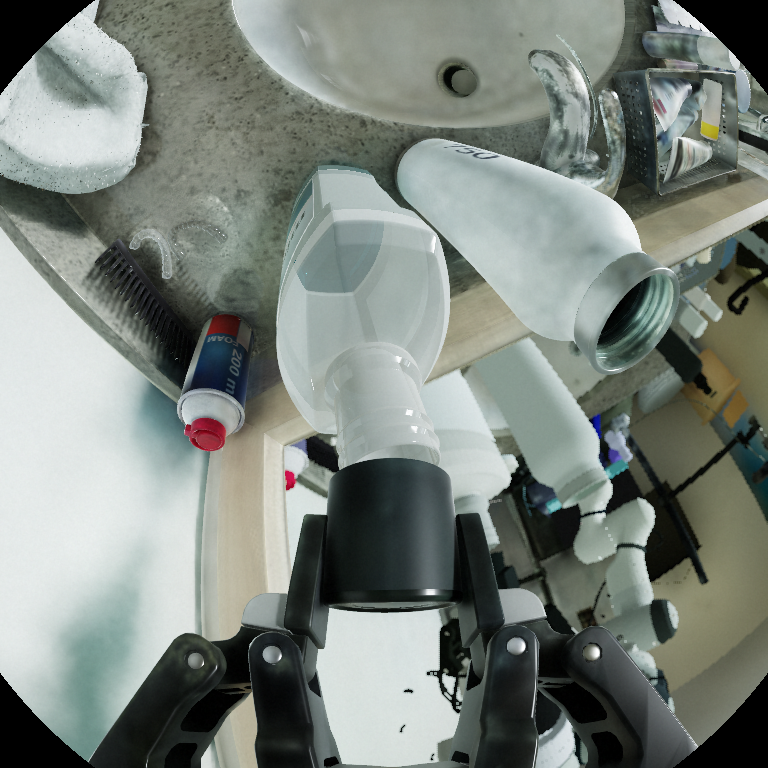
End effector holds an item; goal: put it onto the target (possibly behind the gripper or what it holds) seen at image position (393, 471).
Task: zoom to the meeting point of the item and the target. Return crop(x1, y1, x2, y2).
crop(290, 390, 550, 650)
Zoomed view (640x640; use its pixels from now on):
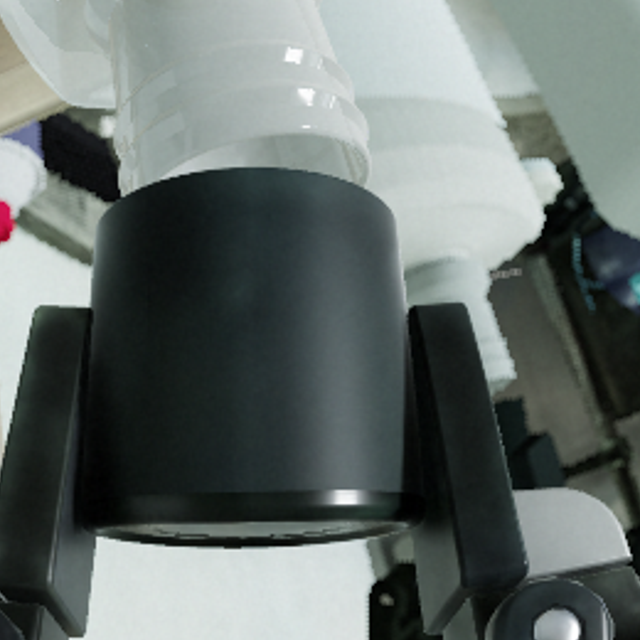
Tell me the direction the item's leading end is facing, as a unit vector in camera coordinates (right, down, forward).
[-0.01, -0.72, 0.69]
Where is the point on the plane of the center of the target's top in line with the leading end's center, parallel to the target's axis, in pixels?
(238, 210)
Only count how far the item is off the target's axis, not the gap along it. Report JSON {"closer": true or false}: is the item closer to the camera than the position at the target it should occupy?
{"closer": false}
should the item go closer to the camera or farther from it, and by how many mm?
closer to the camera, 2 mm
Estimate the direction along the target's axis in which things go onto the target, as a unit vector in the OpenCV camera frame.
[-0.20, -0.70, 0.68]
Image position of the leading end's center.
(246, 240)
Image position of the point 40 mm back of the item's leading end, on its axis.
(251, 531)
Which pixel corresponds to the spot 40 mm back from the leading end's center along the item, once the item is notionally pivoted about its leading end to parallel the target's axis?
(316, 523)
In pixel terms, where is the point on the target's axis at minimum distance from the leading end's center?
(261, 231)
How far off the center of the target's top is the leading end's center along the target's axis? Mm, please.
5 mm
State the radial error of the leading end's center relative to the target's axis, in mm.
3 mm
